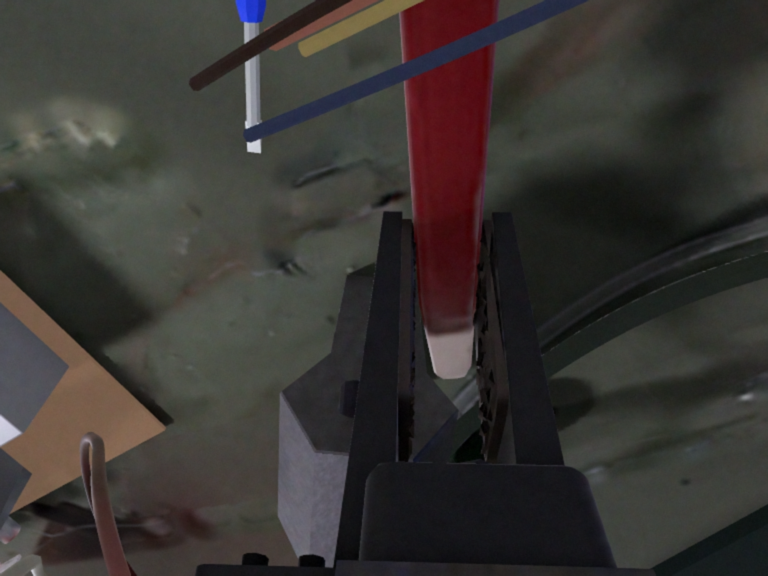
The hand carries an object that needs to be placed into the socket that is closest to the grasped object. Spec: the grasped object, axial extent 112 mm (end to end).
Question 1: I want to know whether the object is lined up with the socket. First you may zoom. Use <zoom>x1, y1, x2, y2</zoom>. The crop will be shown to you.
<zoom>220, 196, 600, 576</zoom>
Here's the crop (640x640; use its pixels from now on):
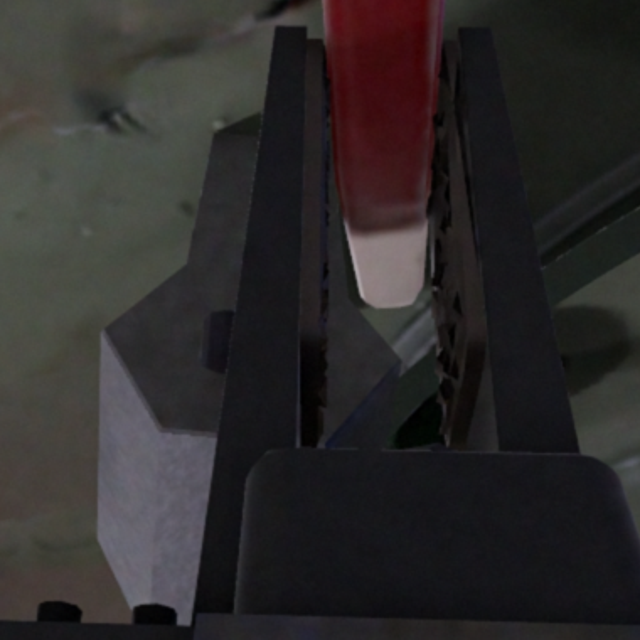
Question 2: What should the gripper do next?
Swing the object's back end 9 degrees right and 2 degrees farther from the camera, pivoting on its leading end. Move the object 19.1 mm left and 3.6 mm farther from the camera. Then push it straight in.
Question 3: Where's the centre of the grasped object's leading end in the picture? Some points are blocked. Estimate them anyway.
[388, 286]
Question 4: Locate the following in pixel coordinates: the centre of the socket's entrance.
[252, 343]
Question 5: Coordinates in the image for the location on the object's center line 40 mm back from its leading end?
[383, 40]
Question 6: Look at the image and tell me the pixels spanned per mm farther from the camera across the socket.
4.2
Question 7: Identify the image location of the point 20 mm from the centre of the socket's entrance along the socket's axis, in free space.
[262, 238]
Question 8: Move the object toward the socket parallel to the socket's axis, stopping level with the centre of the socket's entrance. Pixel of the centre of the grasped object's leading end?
[373, 376]
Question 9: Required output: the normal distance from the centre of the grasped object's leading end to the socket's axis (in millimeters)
19.5 mm
